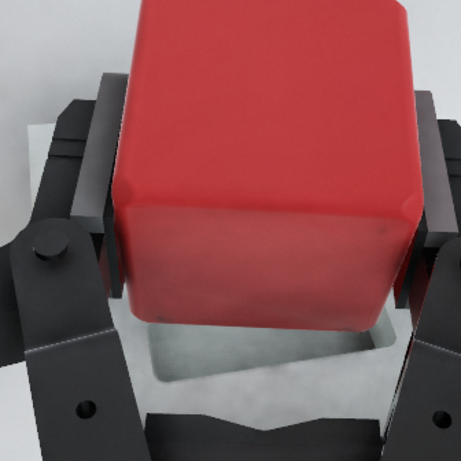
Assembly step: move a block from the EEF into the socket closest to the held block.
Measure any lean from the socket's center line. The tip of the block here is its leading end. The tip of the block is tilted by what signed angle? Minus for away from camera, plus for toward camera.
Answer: -11°

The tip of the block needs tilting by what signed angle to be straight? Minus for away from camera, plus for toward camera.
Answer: +11°

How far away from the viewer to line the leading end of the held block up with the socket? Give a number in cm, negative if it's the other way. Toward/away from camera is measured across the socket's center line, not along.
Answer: 0.4

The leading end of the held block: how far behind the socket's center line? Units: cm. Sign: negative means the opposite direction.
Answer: -0.4

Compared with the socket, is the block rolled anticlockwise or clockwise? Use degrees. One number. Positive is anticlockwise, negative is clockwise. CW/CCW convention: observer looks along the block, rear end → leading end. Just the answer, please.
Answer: -13

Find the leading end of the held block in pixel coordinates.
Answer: (258, 226)

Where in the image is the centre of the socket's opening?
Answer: (255, 266)

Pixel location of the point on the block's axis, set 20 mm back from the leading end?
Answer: (264, 173)

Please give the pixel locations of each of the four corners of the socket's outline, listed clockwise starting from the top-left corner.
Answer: (126, 196), (334, 174), (399, 345), (154, 384)

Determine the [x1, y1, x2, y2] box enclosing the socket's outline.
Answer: [126, 174, 399, 384]

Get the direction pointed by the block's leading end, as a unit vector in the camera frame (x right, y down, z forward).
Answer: [-0.10, 0.56, 0.82]

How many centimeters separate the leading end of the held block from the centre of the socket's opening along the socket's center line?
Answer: 1.9 cm

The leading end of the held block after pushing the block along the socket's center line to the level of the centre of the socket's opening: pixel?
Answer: (252, 280)
